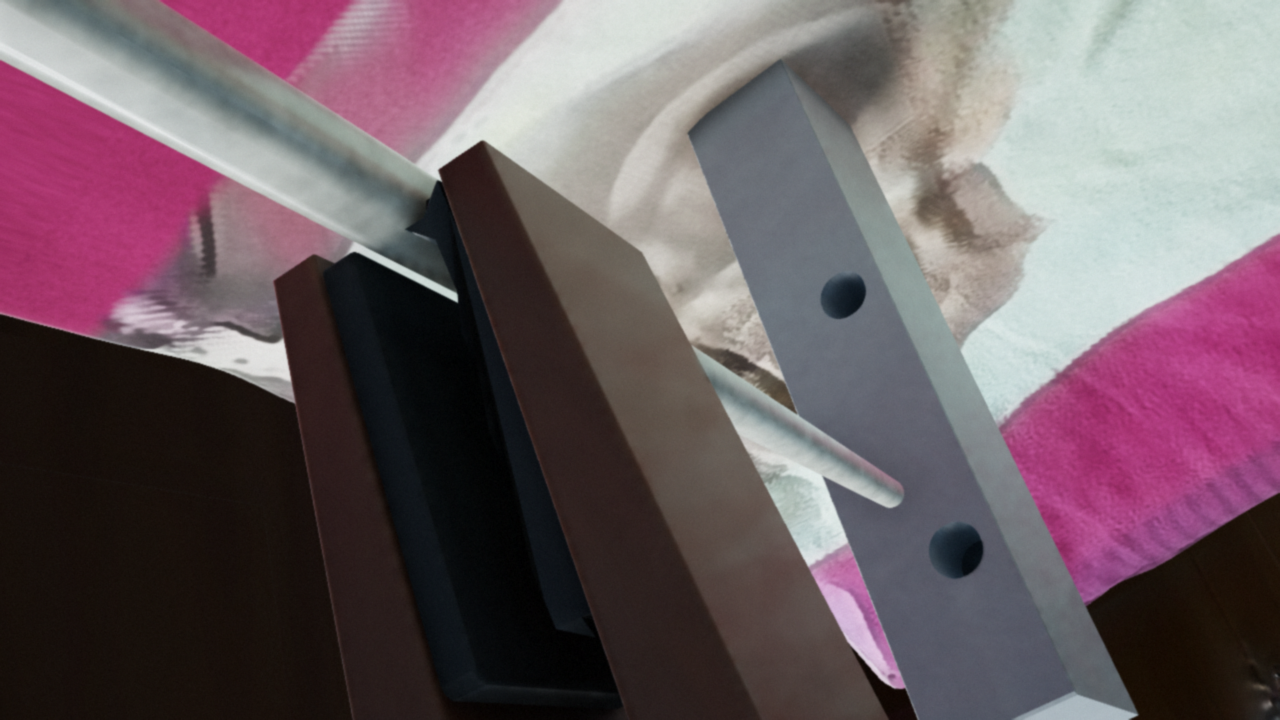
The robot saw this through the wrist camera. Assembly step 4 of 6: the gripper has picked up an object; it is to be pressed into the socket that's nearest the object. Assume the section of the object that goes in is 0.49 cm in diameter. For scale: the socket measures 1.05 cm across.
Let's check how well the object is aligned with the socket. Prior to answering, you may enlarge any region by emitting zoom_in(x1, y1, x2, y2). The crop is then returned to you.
zoom_in(790, 390, 1060, 660)
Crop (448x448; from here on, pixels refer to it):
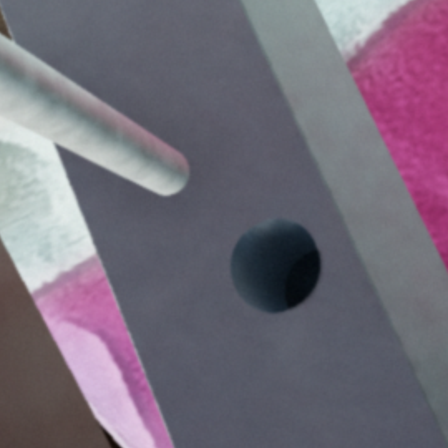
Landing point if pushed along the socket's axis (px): (295, 238)

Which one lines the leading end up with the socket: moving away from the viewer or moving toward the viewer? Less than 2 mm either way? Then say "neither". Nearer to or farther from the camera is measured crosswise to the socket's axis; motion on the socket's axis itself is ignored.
neither

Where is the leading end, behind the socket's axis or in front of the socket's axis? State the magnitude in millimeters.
1 mm in front

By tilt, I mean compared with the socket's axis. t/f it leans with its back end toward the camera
true

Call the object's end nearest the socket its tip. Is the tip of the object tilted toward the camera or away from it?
away
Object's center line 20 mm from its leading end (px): (107, 137)
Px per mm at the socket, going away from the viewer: 8.4
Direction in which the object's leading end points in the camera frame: [0.45, 0.25, 0.85]
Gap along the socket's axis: 32 mm
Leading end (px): (169, 173)
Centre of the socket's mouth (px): (274, 265)
